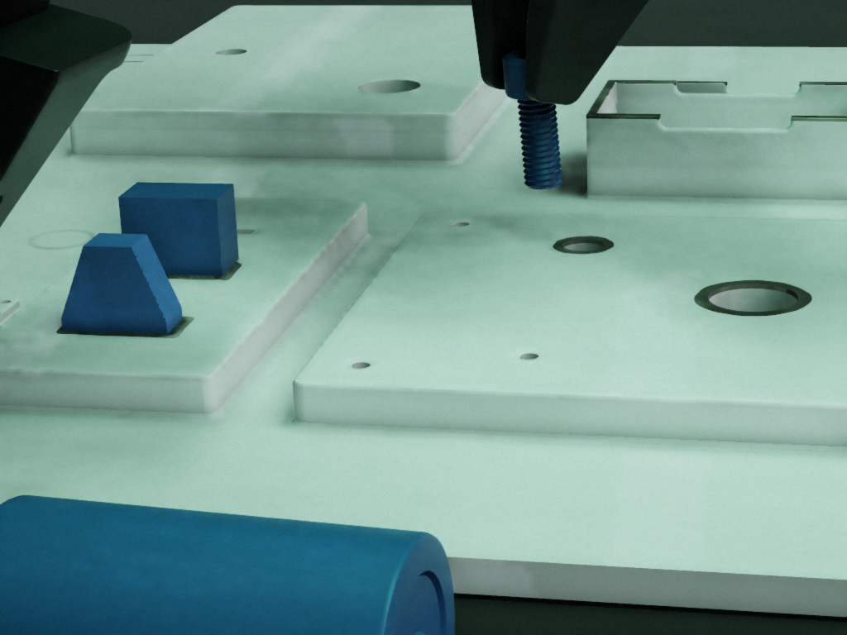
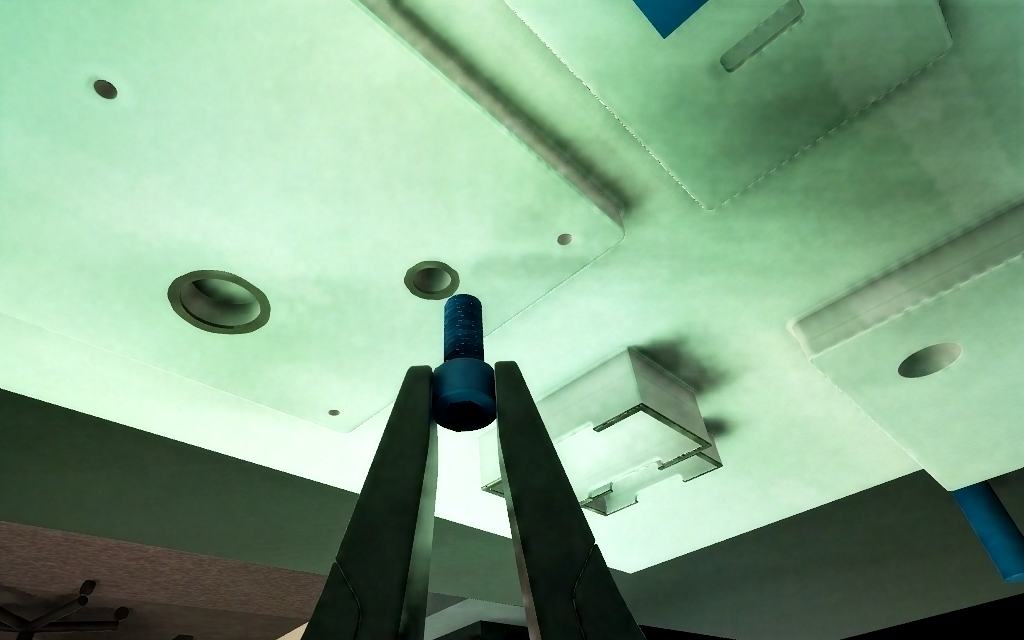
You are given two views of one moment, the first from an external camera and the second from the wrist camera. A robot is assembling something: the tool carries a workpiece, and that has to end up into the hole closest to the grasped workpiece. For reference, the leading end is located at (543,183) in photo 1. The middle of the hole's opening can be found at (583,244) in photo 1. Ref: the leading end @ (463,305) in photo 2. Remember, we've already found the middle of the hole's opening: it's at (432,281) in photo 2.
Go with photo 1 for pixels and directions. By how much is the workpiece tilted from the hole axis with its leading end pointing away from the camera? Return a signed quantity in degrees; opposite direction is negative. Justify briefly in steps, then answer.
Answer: Leading end at (543,183)
10 mm back along its center line: (539,138)
If it were straight, that would be at (542,137)
The difference has a component of 0.7 px closer to the camera
At about 1.16 px/mm, that's 0.7 / 1.16 = 0.6 mm
Its rear end leans asin(0.6 / 10) = 3° that way, so its leading end points farther from the camera
Answer: +3
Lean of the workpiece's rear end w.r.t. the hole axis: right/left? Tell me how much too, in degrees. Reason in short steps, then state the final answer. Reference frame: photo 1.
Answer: Leading end at (543,183)
10 mm back along its center line: (539,138)
If it were straight, that would be at (542,137)
The difference has a component of 2.8 px left
At about 4.83 px/mm, that's 2.8 / 4.83 = 0.6 mm
Its rear end leans asin(0.6 / 10) = 3° that way, so its leading end points right
Answer: left, 3°
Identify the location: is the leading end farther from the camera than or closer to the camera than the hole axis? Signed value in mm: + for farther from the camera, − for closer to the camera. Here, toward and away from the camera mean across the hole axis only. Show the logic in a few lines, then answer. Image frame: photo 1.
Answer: Photo 1: leading end at (543,183), hole at (583,244)
Photo 2: leading end at (463,305), hole at (432,281)
Let g be the gap along the axis, d the offset away from photo 1's camera, and s the offset to the right in photo 1
s ≈ -8.1 mm
In photo 1 it looks 12.9 mm out along the axis: 0.96 g + 0.29 d = 12.9
In photo 2 it looks 6.5 mm across the axis (right is positive): 0.86 d - 0.51 s = 6.5
Solving: g = 12.6 mm, d = 2.8 mm
Answer: +2.8
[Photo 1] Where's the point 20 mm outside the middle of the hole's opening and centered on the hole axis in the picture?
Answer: (582,152)
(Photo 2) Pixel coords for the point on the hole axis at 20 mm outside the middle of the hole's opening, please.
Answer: (432,349)
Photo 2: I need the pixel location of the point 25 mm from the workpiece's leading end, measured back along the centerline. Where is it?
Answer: (464,400)
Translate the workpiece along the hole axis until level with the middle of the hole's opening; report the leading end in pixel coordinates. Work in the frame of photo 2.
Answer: (461,264)
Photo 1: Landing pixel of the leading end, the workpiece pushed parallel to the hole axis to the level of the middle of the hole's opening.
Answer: (544,241)
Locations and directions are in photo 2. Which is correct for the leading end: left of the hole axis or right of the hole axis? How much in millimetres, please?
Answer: right, 6.7 mm
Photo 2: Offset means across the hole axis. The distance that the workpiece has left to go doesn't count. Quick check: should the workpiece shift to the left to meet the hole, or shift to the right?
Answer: It should shift to the left.
